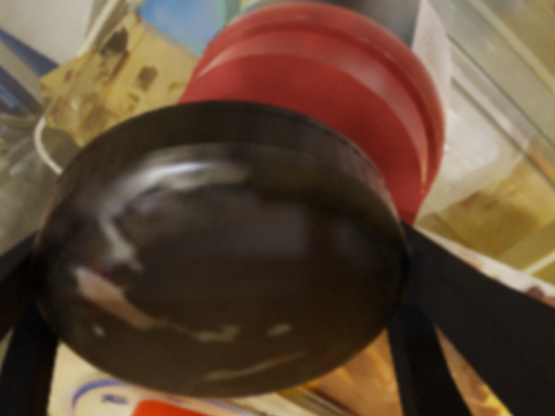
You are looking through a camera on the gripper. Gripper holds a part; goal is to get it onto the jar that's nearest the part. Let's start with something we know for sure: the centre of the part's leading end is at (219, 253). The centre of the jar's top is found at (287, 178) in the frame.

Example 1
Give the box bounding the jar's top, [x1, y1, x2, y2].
[166, 54, 422, 276]
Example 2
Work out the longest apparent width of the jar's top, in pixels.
268 px
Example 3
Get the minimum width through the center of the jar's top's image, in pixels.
210 px
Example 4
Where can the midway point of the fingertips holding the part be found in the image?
(220, 249)
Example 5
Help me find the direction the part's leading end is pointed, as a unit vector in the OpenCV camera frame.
[0.00, -0.47, 0.88]
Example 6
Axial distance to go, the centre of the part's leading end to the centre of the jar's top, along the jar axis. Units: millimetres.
26.2 mm
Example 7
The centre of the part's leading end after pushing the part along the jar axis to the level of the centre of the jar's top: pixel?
(263, 178)
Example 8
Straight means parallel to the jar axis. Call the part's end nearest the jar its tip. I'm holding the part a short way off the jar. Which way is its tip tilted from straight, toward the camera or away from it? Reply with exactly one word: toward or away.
away
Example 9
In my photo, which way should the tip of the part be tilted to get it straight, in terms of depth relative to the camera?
Toward the camera
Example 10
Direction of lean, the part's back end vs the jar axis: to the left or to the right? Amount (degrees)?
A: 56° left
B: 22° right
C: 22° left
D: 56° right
B
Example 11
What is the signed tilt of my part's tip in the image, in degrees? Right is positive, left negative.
-22°
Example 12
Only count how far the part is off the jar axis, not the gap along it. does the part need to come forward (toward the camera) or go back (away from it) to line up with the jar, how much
forward, 3.1 mm
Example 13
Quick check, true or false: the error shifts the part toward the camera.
False
